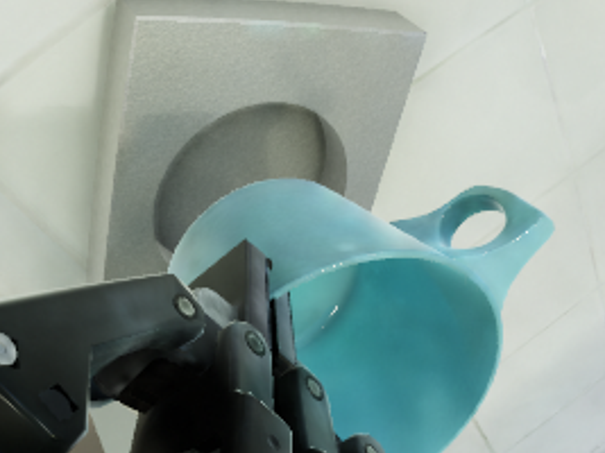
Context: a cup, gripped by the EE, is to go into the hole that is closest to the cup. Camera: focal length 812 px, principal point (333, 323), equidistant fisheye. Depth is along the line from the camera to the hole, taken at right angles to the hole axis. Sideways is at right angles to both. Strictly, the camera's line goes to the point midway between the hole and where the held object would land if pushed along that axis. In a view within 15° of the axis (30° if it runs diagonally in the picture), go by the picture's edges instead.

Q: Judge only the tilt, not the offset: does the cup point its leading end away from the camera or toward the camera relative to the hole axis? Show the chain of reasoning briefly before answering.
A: Leading end at (264, 270)
50 mm back along its center line: (330, 368)
If it were straight, that would be at (336, 375)
The difference has a component of 8.9 px toward the camera
At about 2.09 px/mm, that's 8.9 / 2.09 = 4.3 mm
Its rear end leans asin(4.3 / 50) = 5° that way, so its leading end points away from the camera
So: away

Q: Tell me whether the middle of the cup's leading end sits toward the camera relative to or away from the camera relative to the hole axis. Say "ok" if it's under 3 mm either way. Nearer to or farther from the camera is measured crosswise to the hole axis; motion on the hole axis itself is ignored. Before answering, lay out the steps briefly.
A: Leading end at (264, 270), hole at (255, 201)
Gap along the axis ≈ 37.4 mm
Pushed straight in, it lands at (222, 208)
Its miss has a component of 13.0 px toward the camera
Scale that way ≈ 2.11 px/mm
Offset = 13.0 / 2.11 = 6.2 mm
So: toward

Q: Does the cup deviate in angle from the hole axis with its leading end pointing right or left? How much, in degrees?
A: 0 degrees

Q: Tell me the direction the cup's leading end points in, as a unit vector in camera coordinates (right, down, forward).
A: [-0.43, -0.59, 0.69]

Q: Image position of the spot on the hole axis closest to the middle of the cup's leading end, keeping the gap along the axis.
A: (299, 262)

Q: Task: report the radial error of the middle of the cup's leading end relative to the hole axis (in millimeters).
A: 12.5
